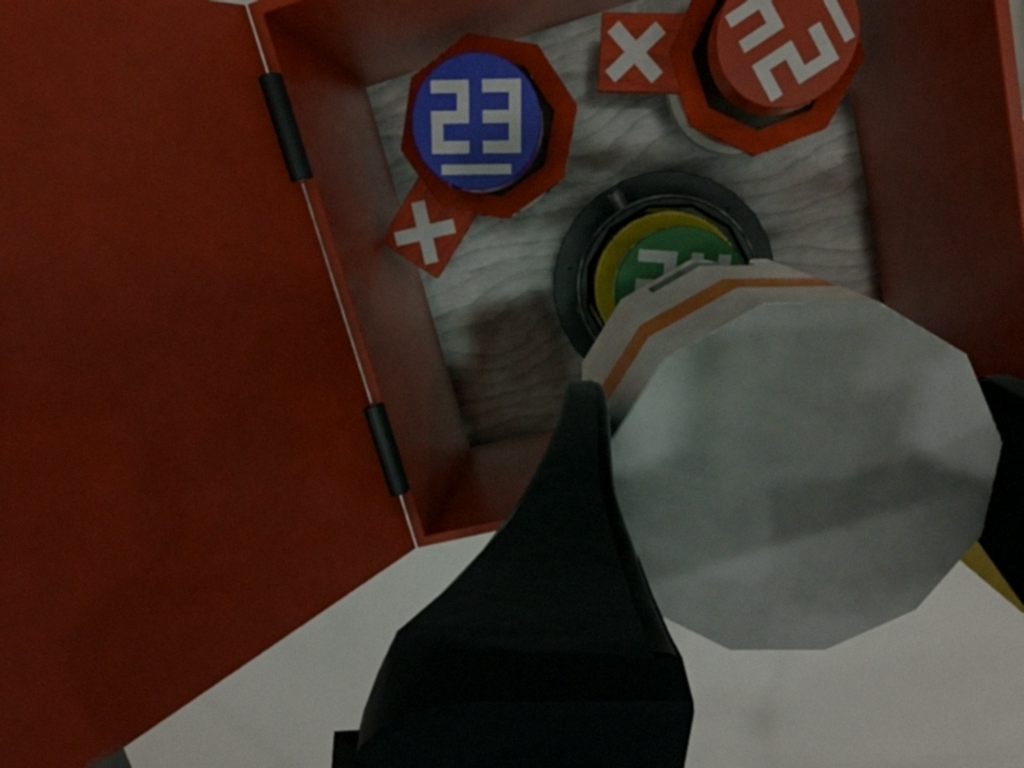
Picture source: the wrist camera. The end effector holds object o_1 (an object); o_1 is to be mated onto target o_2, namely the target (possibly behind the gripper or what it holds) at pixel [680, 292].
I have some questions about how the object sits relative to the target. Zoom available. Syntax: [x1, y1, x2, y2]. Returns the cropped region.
[460, 180, 890, 610]
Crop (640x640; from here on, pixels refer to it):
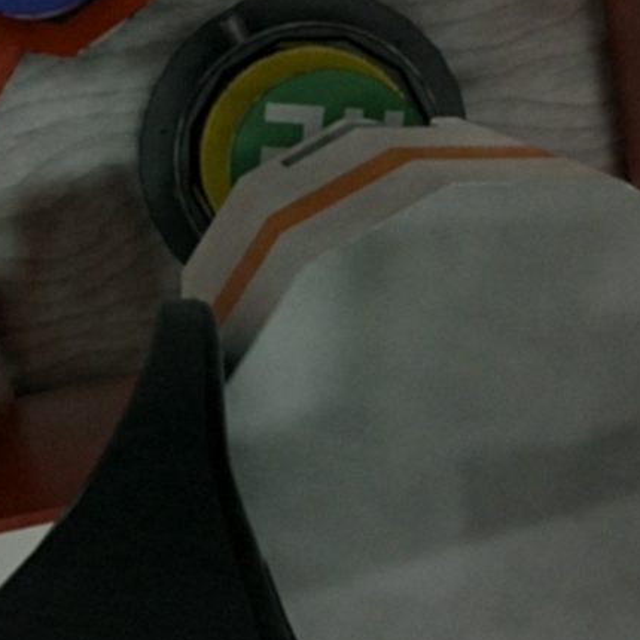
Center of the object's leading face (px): (382, 320)
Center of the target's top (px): (328, 167)
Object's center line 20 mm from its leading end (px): (422, 368)
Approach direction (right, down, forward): [0.09, -0.21, 0.97]
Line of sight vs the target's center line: 10 degrees
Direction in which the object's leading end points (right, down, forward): [0.02, -0.31, 0.95]

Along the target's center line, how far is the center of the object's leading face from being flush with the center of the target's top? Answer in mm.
Unclear when looking along the axis: roughly 11 to 29 mm. A side view would settle it.
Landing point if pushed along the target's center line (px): (359, 294)

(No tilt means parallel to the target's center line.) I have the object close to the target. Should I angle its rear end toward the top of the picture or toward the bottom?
Top

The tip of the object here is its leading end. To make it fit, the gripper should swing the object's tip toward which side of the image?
Right

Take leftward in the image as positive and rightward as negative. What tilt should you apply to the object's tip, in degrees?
-4°

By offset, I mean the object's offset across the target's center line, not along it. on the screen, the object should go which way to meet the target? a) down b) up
b
